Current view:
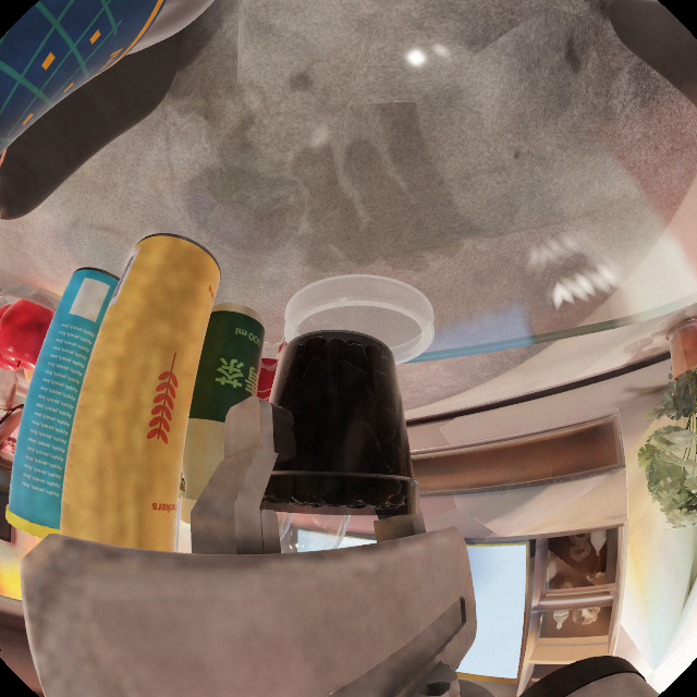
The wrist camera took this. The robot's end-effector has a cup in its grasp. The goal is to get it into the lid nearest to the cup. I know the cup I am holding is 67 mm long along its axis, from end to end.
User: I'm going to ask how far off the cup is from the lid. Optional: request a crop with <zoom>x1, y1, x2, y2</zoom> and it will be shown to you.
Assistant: <zoom>160, 240, 470, 550</zoom>
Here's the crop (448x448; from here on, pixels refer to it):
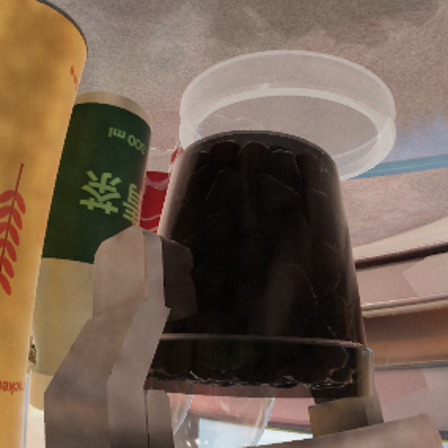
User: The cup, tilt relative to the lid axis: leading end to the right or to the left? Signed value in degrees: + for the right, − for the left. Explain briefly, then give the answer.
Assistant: Leading end at (256, 173)
50 mm back along its center line: (250, 336)
If it were straight, that would be at (250, 337)
The difference has a component of 0.6 px to the right
At about 3.66 px/mm, that's 0.6 / 3.66 = 0.2 mm
Its tail end leans asin(0.2 / 50) = 0° that way
Answer: 0
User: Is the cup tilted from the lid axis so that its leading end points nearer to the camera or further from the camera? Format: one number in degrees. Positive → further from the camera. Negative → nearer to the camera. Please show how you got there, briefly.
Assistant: If it were straight, the cup would be seen about 66° from end-on
It's seen about 62° from end-on
Its tail end leans 66 - 62 = 4° nearer to the camera, so its leading end points further from the camera
Answer: 4
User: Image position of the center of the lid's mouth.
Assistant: (287, 147)
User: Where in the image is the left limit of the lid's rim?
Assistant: (193, 145)
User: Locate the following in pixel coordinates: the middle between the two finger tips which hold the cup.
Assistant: (242, 276)
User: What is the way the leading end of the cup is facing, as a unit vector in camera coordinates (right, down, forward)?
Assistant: [0.02, -0.87, 0.50]
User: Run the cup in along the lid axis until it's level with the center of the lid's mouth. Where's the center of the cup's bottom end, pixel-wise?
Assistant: (257, 146)
